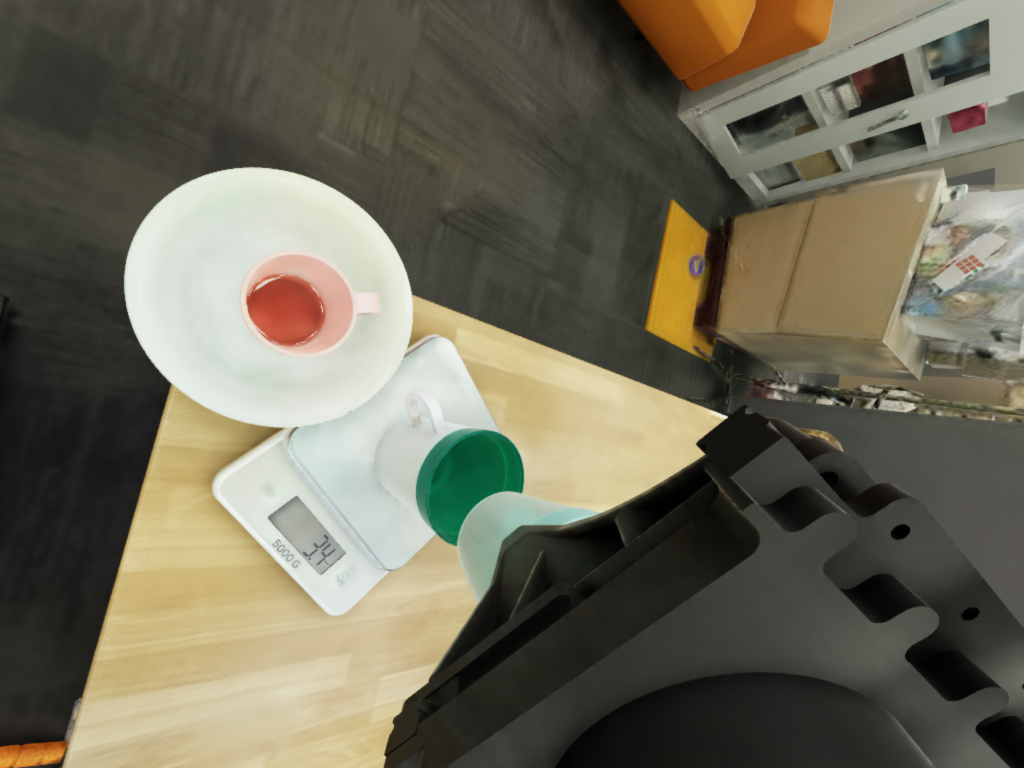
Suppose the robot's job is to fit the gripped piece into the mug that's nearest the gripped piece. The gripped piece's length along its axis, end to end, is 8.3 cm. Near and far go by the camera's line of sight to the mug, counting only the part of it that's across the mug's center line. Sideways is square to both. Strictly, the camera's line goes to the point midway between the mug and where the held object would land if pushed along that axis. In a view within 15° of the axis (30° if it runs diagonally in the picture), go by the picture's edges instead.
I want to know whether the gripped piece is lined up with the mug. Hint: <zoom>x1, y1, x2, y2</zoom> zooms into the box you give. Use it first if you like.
<zoom>280, 340, 630, 690</zoom>
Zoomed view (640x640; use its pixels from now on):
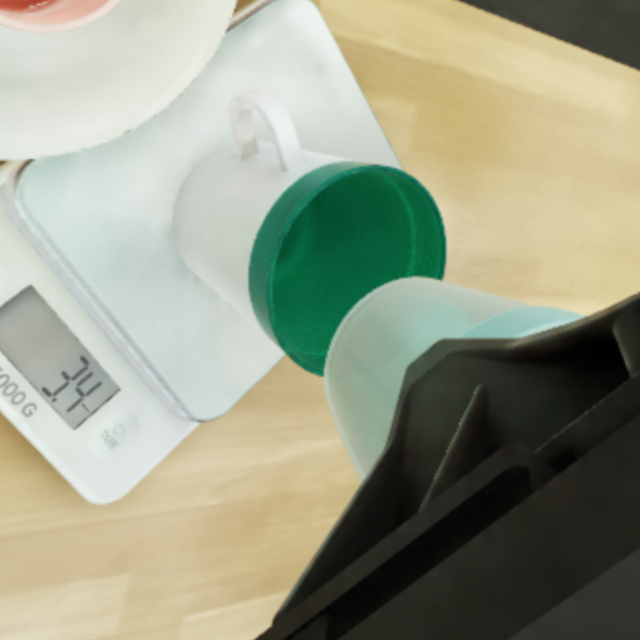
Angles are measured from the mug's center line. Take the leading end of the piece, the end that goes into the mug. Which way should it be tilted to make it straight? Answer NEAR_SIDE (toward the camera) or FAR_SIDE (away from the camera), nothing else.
NEAR_SIDE
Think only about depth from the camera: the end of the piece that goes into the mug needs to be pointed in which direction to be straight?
Toward the camera
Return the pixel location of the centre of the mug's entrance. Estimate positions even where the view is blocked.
x=365, y=271
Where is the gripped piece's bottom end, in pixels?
x=405, y=363
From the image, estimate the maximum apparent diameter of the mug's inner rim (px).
213 px
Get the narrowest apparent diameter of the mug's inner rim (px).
161 px
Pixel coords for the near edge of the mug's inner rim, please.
x=290, y=227
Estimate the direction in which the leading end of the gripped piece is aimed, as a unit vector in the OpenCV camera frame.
[-0.44, 0.00, 0.90]
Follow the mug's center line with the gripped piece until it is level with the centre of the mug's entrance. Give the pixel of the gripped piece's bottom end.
x=355, y=332
